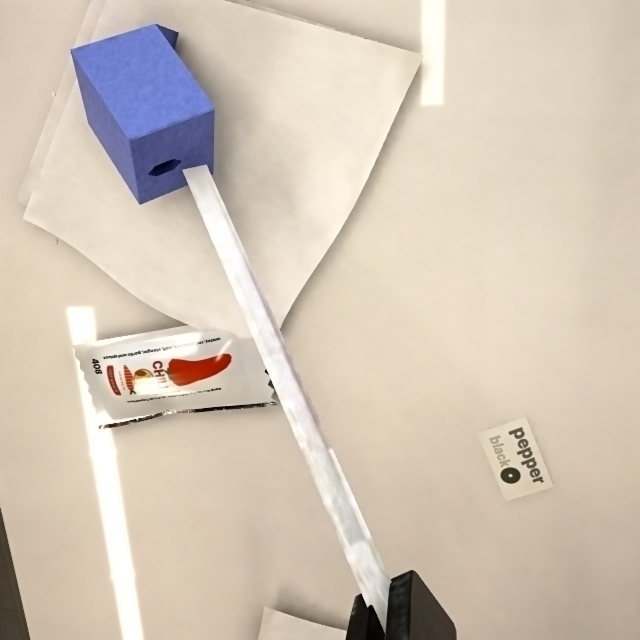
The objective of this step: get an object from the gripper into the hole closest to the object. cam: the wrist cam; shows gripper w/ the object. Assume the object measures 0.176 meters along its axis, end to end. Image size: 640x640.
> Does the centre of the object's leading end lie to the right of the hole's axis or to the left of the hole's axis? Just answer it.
right
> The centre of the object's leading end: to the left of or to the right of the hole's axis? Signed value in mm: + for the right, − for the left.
8.4
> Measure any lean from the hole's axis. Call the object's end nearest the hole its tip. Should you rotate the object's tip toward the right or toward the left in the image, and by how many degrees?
Toward the left, 9°
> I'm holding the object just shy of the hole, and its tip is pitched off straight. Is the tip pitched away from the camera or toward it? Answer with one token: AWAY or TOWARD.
AWAY
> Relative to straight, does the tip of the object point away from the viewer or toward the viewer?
away
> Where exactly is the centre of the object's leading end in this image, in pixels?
(194, 167)
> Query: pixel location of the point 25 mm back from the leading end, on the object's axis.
(219, 225)
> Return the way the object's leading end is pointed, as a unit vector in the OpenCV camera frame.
[-0.40, -0.84, 0.36]
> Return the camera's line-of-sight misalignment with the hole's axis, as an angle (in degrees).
56
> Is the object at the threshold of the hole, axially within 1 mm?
no
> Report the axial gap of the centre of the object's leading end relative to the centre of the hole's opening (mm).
5.8
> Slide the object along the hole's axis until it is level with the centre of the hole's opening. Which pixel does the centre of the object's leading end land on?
(186, 155)
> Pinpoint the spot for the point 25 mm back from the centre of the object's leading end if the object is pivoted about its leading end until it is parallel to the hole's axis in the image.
(231, 222)
